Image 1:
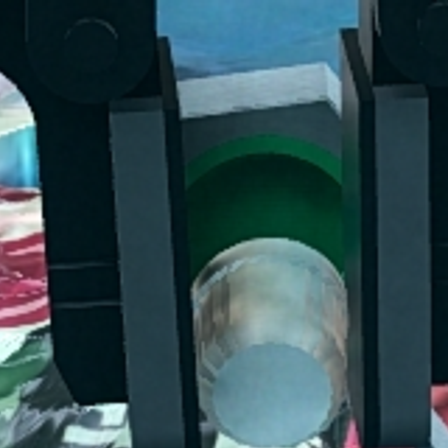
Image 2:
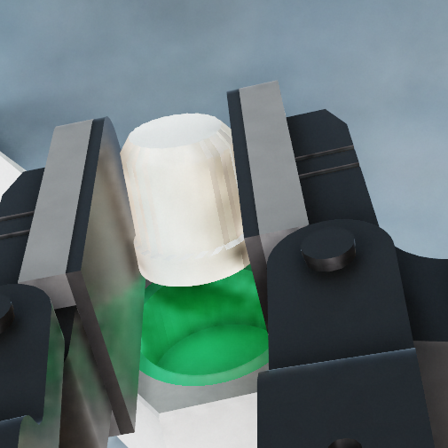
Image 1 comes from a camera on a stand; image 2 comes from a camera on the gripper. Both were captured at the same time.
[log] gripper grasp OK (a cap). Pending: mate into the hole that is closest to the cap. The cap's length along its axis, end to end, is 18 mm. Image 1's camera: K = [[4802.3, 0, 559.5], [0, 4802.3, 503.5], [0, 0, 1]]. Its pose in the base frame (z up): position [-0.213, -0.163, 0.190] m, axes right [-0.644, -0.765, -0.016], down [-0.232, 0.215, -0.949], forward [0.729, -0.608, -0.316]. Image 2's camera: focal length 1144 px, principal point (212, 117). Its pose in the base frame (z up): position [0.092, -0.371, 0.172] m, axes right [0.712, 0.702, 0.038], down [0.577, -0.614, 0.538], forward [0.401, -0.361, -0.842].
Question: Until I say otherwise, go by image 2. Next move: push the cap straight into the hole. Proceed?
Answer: Not yet. Tilt the cap's rear end 12.9 degrees toward the viewer, pivoting on its leading end. Shift the cap 4 mm toward the viewer. Then push it straight in.
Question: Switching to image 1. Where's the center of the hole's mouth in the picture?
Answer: (263, 247)
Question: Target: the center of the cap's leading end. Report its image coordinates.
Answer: (267, 306)
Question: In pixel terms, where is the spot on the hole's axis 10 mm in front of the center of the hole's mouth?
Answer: (264, 273)
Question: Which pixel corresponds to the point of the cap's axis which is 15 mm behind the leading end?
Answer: (270, 381)
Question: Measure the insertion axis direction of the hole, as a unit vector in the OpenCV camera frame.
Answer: [-0.06, -0.31, 0.95]
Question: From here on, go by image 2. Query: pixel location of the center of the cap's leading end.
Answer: (200, 256)
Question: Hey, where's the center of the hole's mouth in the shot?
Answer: (211, 318)
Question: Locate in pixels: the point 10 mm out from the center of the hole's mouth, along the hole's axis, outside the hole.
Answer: (198, 259)
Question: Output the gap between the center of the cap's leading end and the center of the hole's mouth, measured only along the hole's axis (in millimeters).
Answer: 7 mm
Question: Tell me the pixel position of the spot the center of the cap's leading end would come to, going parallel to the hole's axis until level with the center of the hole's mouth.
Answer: (208, 296)
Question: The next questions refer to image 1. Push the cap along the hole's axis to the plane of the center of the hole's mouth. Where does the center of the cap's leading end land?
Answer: (267, 287)
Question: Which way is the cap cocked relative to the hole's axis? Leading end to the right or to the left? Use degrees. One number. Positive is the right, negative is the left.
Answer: -0.7
